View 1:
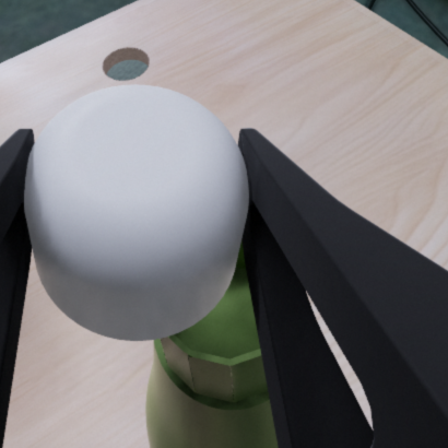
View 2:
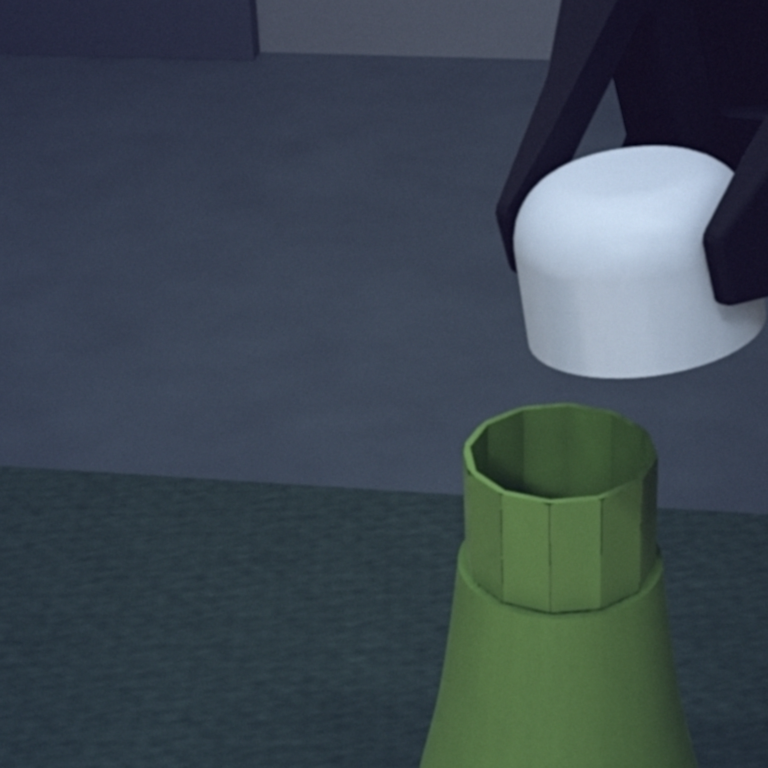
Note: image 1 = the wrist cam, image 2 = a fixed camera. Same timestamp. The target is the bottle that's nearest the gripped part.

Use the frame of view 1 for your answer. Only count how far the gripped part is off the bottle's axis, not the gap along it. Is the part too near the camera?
Yes
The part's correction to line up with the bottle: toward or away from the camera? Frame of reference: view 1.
Away
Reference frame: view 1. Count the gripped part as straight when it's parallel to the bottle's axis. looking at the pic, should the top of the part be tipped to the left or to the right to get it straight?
left
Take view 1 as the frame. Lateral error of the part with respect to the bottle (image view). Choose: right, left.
Left
